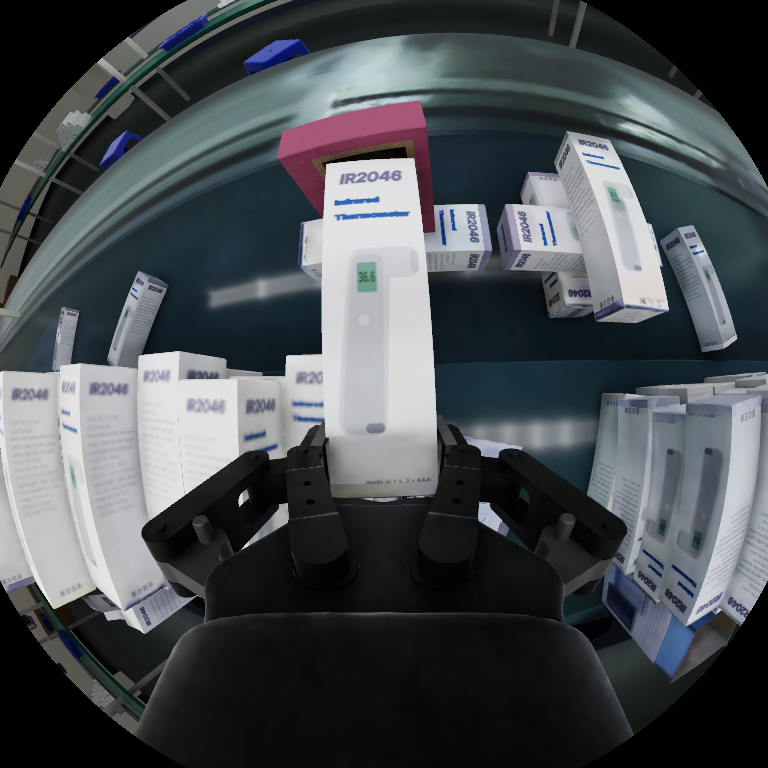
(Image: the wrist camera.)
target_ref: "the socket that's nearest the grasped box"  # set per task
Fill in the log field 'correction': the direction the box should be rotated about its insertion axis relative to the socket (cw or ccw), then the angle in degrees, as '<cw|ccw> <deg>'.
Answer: ccw 9

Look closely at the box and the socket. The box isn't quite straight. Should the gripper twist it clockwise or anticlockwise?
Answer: anticlockwise

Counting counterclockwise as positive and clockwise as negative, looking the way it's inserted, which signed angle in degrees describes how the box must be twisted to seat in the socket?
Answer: 9°

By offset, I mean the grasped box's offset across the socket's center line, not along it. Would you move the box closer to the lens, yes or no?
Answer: No

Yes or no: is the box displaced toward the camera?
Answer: Yes
